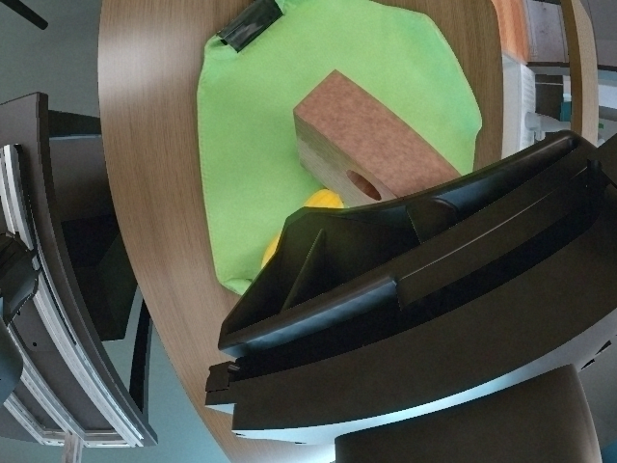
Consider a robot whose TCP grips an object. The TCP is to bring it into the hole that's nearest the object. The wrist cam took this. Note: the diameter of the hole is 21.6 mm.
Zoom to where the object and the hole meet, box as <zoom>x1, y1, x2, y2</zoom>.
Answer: <zoom>300, 130, 410, 240</zoom>
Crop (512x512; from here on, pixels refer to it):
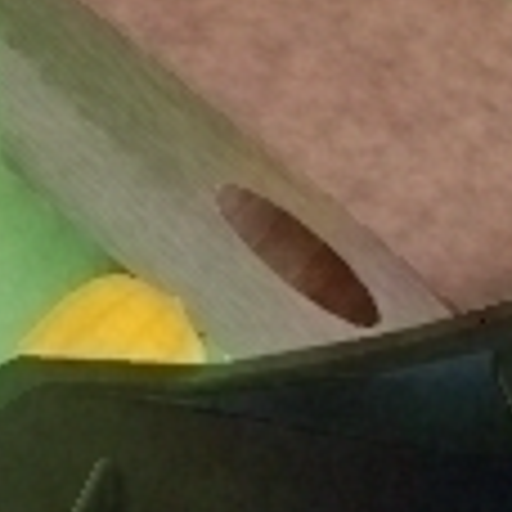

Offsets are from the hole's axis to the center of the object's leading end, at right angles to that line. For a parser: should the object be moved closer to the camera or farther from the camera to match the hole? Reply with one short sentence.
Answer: It should be moved closer to the camera.

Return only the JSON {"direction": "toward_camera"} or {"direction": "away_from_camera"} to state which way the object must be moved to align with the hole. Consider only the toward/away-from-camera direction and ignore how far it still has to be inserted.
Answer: {"direction": "toward_camera"}

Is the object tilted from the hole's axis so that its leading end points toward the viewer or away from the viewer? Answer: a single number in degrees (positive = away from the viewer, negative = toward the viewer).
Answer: -4

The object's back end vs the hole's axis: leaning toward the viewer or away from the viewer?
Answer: away

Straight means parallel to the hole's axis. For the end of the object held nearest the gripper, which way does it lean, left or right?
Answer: left

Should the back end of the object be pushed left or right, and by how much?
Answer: Right, 3°
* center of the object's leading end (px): [177, 297]
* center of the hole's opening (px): [296, 257]
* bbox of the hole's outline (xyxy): [215, 184, 380, 328]
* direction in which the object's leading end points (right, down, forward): [0.69, -0.72, -0.06]

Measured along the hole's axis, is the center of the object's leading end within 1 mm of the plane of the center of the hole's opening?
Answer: no
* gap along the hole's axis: 0.009 m
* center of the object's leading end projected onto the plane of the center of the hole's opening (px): [229, 236]
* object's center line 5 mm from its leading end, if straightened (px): [148, 331]
